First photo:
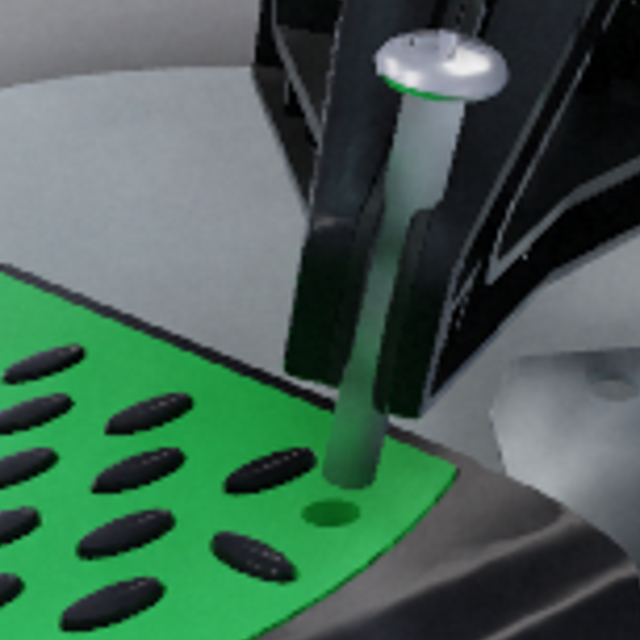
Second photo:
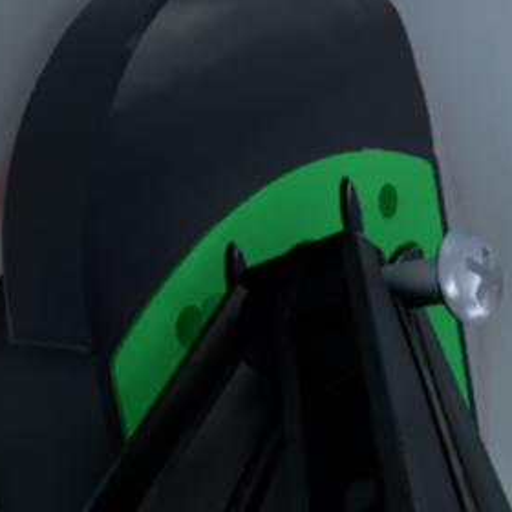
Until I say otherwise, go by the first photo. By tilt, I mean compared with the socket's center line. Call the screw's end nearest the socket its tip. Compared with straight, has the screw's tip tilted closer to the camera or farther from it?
Farther from the camera.
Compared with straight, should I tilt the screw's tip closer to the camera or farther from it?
Closer to the camera.
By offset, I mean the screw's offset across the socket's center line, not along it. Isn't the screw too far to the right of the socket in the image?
Yes
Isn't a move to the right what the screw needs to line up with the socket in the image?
No
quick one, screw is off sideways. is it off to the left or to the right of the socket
to the right
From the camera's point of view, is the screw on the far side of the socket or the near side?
The near side
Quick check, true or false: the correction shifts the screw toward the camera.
False
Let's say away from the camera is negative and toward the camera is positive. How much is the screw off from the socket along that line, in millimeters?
+1 mm
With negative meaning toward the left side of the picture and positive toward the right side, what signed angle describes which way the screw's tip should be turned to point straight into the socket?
+11.3°
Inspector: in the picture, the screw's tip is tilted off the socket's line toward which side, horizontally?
Left
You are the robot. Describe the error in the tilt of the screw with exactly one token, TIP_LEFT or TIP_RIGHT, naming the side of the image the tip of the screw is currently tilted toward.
TIP_LEFT
